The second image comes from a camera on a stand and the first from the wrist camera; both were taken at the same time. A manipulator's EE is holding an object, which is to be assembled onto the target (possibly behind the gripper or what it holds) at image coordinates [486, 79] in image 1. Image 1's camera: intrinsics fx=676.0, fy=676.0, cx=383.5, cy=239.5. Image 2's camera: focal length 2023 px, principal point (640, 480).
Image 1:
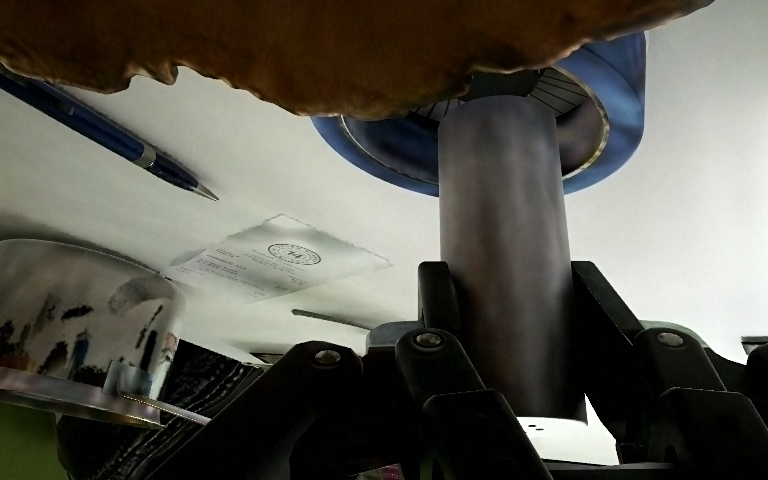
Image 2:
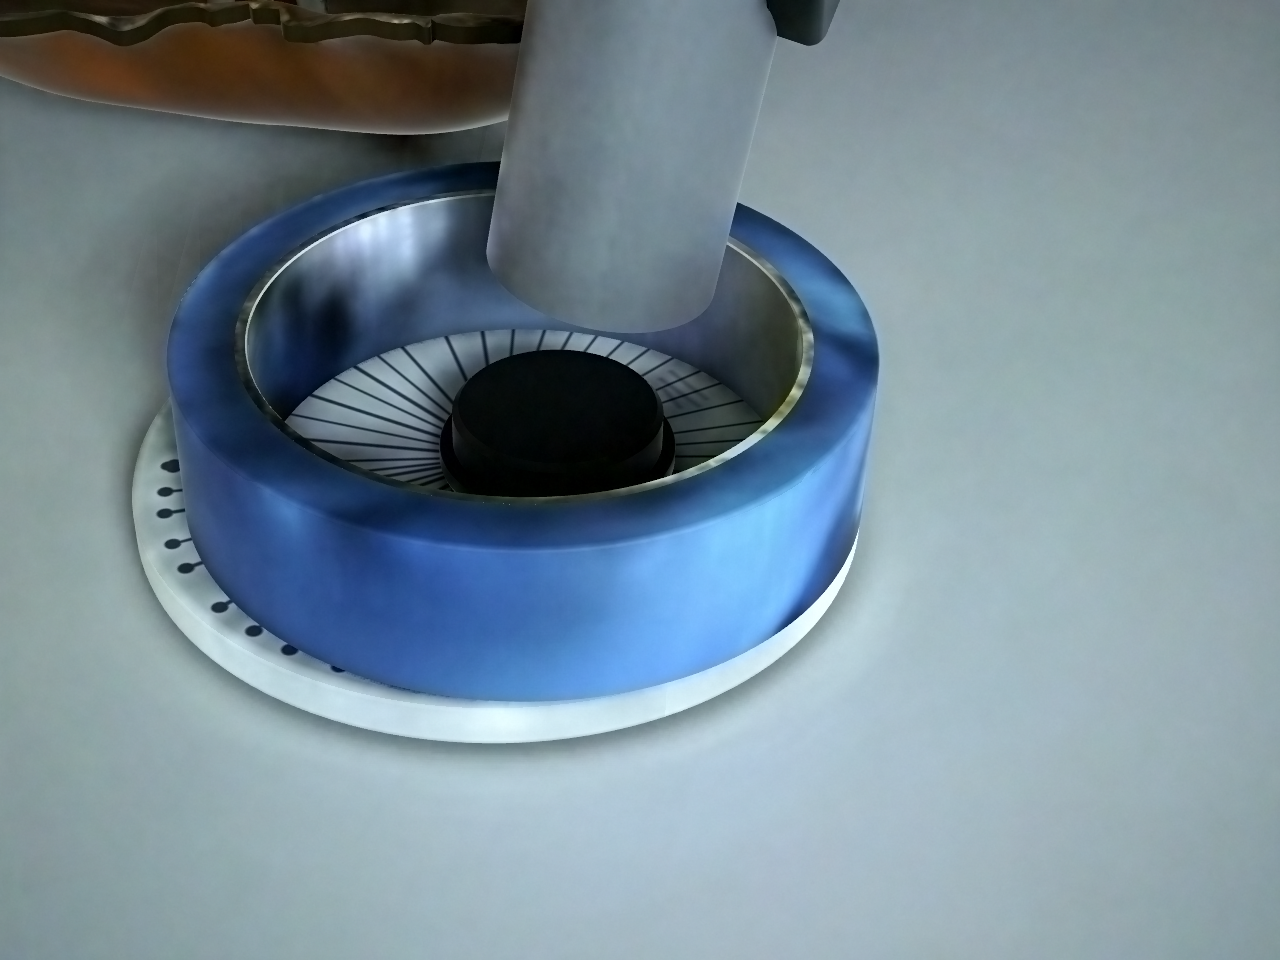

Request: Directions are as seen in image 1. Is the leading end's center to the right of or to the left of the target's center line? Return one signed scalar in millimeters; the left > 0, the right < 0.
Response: -5

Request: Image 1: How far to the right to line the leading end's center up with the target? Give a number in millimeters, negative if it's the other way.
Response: -5

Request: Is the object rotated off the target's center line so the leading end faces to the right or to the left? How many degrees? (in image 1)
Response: left, 9°

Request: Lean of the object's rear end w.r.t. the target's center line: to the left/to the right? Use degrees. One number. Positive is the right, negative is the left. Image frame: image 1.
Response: 9

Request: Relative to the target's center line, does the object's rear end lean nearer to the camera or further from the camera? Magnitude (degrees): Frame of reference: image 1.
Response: nearer, 1°

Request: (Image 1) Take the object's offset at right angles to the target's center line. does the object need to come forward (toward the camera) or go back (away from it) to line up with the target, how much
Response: back, 5 mm

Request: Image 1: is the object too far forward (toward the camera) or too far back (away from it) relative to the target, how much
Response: too far forward, 5 mm
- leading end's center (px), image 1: (496, 130)
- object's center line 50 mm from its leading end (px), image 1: (507, 307)
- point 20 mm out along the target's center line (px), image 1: (478, 138)
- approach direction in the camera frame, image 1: [0.16, -0.92, 0.37]
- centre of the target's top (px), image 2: (558, 404)
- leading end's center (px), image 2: (601, 266)
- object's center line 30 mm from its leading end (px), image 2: (642, 67)
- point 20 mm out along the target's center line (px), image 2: (559, 281)
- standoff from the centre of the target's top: 20 mm
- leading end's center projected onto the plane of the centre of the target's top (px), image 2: (598, 388)
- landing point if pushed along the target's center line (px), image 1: (503, 69)

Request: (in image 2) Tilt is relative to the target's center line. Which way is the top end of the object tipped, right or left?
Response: It's tipped right.

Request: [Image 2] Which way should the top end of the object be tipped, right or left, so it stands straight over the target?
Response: It should be tipped left.
